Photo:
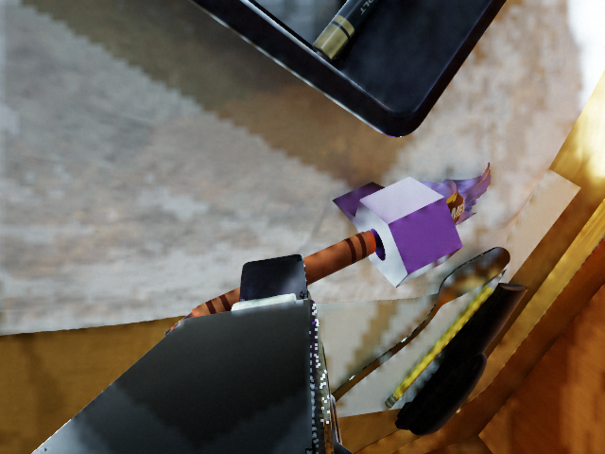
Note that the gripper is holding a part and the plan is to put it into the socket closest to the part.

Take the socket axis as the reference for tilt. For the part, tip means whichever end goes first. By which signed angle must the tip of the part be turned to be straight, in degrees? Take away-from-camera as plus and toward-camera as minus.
-7°

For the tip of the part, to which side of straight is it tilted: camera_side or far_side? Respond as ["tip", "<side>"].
["tip", "far_side"]

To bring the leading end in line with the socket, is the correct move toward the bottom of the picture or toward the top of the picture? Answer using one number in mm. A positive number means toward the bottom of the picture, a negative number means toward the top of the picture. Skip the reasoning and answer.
3

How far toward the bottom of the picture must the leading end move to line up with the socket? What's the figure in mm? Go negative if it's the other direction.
3

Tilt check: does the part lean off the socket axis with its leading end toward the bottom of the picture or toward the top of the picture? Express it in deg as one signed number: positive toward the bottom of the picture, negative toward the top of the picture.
1

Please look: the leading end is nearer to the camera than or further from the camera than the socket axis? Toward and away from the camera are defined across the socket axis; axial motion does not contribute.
nearer

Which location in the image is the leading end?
[371, 241]

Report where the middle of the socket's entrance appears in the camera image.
[377, 244]

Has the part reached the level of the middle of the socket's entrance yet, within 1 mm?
no

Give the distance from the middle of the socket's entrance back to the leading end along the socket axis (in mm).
6

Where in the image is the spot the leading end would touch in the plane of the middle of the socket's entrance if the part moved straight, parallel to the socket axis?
[383, 235]
